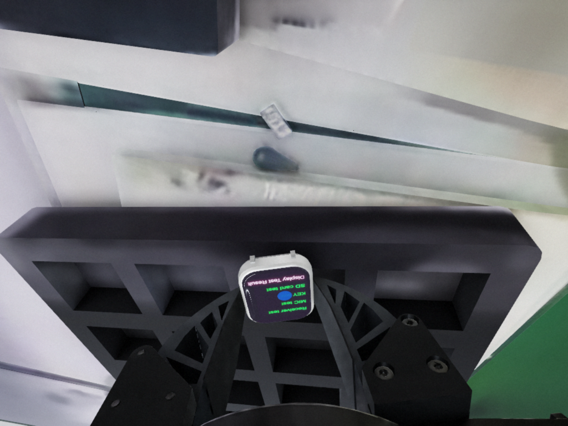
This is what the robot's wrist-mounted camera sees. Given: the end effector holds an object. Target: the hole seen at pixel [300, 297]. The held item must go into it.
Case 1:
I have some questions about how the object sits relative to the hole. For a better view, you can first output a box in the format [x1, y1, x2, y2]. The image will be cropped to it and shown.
[120, 100, 390, 370]
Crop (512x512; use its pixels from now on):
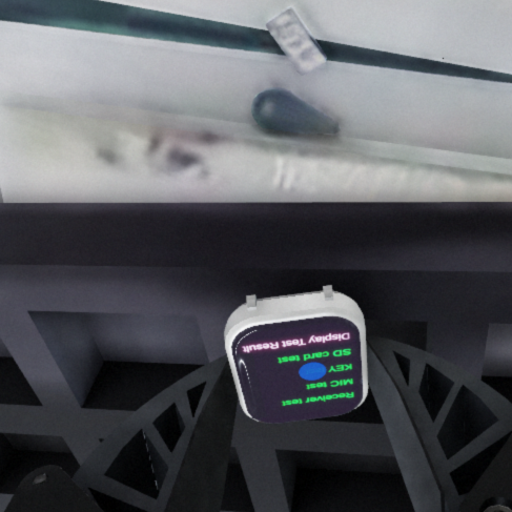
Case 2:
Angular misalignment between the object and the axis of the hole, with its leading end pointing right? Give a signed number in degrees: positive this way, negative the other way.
-12
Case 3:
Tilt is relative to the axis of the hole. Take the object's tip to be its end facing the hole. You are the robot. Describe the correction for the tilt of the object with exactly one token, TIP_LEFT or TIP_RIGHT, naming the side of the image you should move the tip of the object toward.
TIP_RIGHT
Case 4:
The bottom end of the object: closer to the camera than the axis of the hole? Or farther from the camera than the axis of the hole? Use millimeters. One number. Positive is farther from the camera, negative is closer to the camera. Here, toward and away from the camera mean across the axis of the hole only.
-24.4
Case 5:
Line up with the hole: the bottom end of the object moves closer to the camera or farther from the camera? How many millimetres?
Farther, 24.4 mm
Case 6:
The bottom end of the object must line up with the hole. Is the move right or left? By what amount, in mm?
Right, 14.4 mm
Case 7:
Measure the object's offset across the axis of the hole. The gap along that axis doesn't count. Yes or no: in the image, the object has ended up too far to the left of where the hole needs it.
Yes
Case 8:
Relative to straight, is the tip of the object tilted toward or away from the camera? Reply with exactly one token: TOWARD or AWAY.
AWAY
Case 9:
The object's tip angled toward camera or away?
away
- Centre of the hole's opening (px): [341, 374]
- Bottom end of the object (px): [297, 342]
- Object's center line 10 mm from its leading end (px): [300, 370]
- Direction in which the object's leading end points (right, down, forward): [-0.09, -0.59, 0.80]
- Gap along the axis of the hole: 9.1 mm
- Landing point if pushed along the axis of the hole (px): [301, 318]
